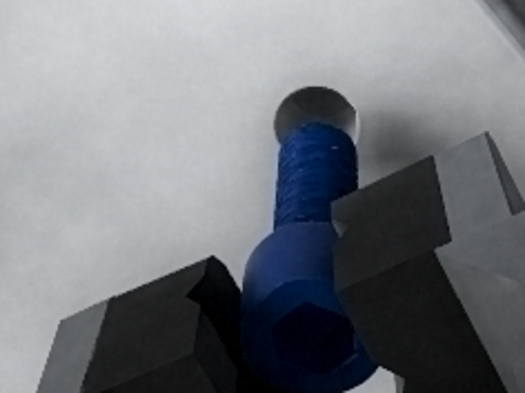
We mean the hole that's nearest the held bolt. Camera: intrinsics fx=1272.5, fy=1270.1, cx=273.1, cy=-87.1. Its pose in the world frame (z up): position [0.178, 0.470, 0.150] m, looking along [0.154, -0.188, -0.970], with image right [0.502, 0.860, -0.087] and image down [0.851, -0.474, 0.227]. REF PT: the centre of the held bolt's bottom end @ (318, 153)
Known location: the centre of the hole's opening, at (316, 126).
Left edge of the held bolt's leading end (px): (279, 148)
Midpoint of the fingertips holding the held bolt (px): (313, 282)
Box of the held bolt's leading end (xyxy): [279, 119, 357, 186]
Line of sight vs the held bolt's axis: 33 deg
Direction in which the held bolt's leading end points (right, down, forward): [0.05, -0.38, 0.93]
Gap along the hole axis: 7 mm
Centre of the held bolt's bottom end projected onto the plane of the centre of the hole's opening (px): (321, 126)

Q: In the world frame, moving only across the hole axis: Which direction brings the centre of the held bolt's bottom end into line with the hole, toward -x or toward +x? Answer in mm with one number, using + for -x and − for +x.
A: 0

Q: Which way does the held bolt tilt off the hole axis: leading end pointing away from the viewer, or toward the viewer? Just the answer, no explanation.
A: Toward

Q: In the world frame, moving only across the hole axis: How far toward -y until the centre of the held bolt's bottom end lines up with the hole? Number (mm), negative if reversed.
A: 0

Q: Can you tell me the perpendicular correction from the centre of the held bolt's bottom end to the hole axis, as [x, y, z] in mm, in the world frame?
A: [-0.3, -0.5, 0.0]

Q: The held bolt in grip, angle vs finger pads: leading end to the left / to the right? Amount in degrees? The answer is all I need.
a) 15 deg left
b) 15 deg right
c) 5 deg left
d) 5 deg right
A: d

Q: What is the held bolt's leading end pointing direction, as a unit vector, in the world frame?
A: [-0.15, 0.04, -0.99]

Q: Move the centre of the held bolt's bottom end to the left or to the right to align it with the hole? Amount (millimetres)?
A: 1 mm left
